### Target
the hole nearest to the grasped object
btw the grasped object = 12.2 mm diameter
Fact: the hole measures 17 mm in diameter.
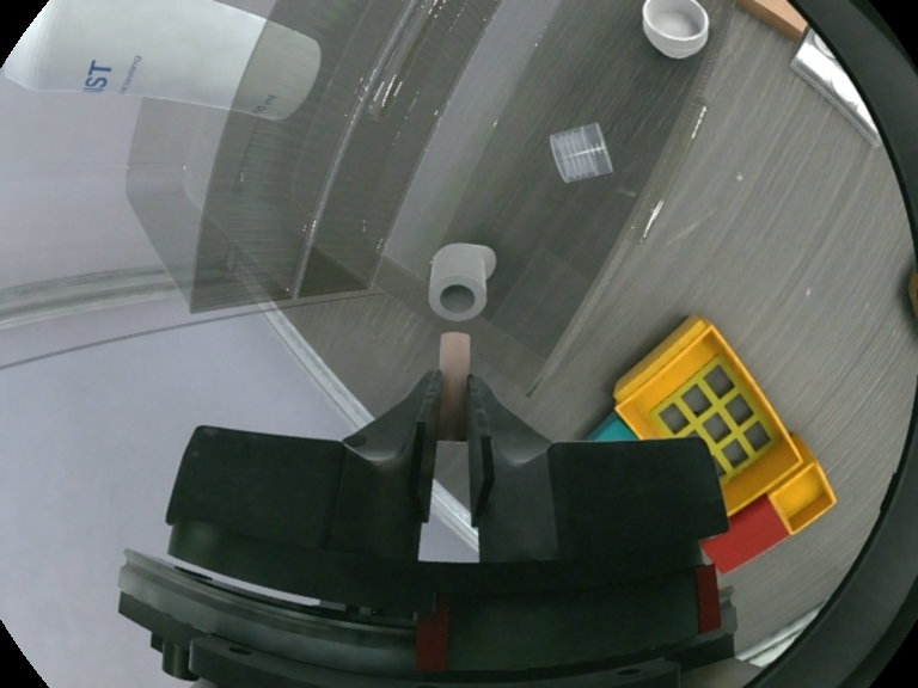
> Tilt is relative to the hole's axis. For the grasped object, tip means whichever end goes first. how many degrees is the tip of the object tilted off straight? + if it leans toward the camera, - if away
+30°

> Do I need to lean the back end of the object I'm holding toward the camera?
Yes.

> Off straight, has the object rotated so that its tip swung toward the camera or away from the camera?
Toward the camera
